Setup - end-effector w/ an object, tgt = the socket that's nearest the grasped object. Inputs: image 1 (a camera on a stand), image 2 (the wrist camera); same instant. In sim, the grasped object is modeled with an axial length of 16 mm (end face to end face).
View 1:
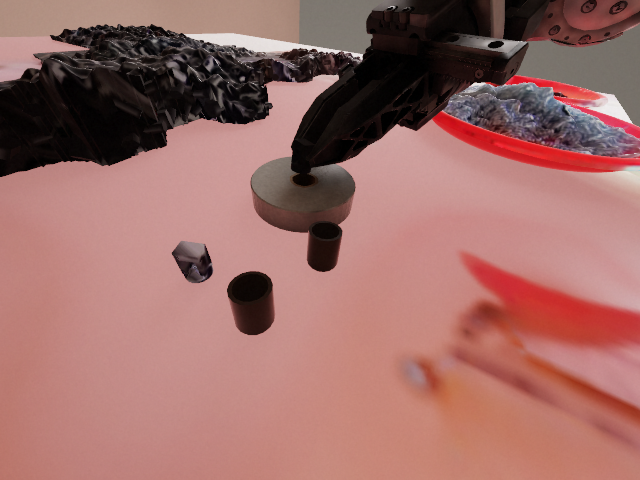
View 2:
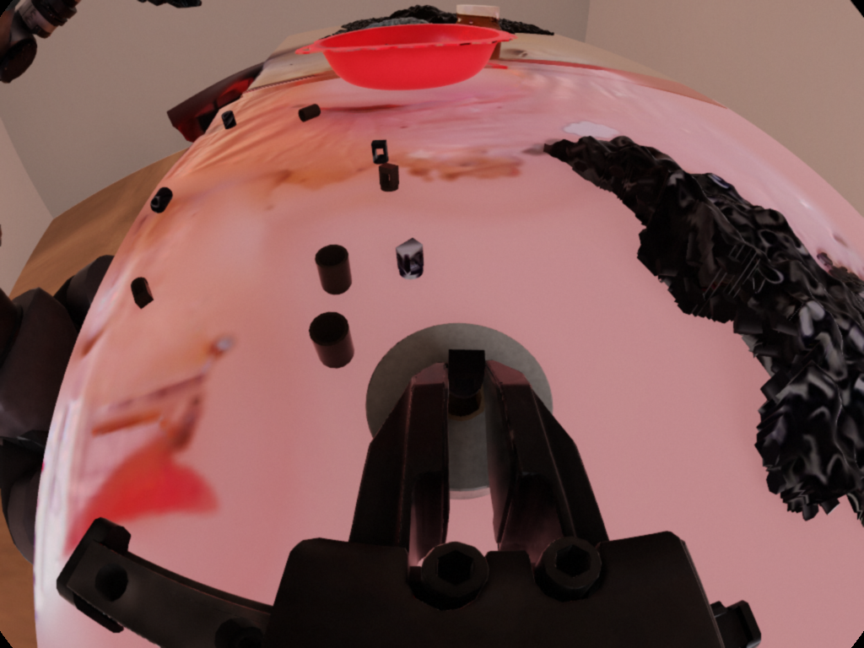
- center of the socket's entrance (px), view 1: (304, 179)
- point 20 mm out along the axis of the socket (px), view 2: (463, 364)

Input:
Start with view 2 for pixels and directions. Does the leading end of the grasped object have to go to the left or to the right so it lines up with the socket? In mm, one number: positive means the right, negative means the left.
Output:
-0.4

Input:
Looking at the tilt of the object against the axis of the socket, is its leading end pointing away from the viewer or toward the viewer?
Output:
away

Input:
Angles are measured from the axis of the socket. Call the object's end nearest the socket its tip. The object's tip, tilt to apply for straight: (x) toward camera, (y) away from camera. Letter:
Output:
x
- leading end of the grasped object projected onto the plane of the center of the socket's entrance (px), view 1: (300, 180)
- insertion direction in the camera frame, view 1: [-0.08, 0.71, 0.70]
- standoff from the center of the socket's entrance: 6.3 mm
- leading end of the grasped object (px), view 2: (463, 381)

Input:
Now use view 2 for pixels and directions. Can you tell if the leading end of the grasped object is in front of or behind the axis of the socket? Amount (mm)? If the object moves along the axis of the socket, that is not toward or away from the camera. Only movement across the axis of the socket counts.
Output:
2.2 mm behind
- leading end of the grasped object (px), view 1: (300, 170)
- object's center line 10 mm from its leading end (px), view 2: (465, 369)
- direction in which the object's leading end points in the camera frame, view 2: [0.02, 0.49, 0.87]
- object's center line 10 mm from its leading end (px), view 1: (303, 153)
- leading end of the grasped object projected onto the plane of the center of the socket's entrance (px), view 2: (462, 391)
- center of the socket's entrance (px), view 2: (460, 396)
